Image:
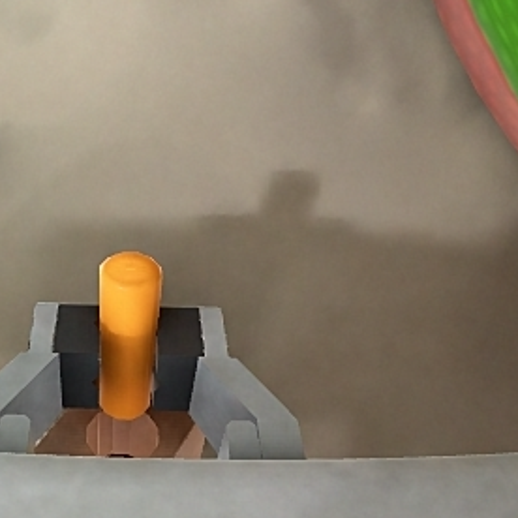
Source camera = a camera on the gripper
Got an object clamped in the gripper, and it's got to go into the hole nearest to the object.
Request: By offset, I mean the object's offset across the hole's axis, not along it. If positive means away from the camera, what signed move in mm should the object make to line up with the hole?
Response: -8.6 mm
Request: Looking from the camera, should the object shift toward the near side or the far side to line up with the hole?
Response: Near side
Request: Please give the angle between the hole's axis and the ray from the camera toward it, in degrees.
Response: 36 deg
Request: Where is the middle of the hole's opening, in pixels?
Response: x=122, y=435
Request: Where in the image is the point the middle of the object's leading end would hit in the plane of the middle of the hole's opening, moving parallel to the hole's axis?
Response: x=123, y=407
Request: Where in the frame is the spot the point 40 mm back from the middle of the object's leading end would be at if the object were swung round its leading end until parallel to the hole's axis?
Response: x=131, y=278
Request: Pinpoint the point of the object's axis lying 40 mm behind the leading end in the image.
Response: x=130, y=279
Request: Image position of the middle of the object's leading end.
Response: x=124, y=402
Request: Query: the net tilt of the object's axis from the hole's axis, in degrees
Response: 1 deg
